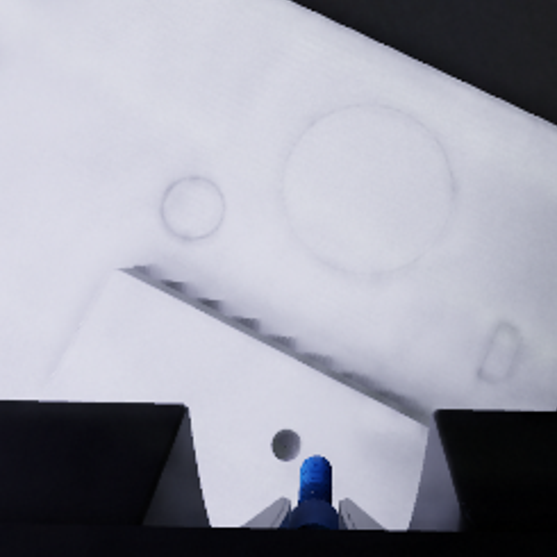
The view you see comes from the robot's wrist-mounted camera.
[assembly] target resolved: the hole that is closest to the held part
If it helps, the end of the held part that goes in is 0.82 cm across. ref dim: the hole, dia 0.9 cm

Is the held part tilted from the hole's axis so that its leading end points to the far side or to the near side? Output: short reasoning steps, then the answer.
Leading end at (316, 468)
20 mm back along its center line: (313, 524)
If it were straight, that would be at (315, 499)
The difference has a component of 26.1 px to the far side
At about 4.88 px/mm, that's 26.1 / 4.88 = 5.3 mm
Its back end leans asin(5.3 / 20) = 15° that way, so its leading end points to the near side
Answer: Near side

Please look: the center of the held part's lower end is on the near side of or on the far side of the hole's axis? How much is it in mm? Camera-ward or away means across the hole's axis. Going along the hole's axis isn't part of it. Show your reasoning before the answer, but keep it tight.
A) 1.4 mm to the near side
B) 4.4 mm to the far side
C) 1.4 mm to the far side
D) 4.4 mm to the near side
Leading end at (316, 468), hole at (286, 445)
Gap along the axis ≈ 33.0 mm
Pushed straight in, it lands at (316, 432)
Its miss has a component of 15.3 px to the near side
Scale that way ≈ 3.49 px/mm
Offset = 15.3 / 3.49 = 4.4 mm
Answer: D

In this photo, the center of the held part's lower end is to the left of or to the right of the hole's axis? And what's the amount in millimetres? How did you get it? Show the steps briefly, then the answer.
Leading end at (316, 468), hole at (286, 445)
Gap along the axis ≈ 33.0 mm
Pushed straight in, it lands at (316, 432)
Its miss has a component of 28.6 px right
Scale that way ≈ 3.24 px/mm
Offset = 28.6 / 3.24 = 8.8 mm
Answer: Right, 8.8 mm
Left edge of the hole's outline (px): (271, 444)
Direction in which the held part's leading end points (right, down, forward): [0.00, -0.07, 1.00]
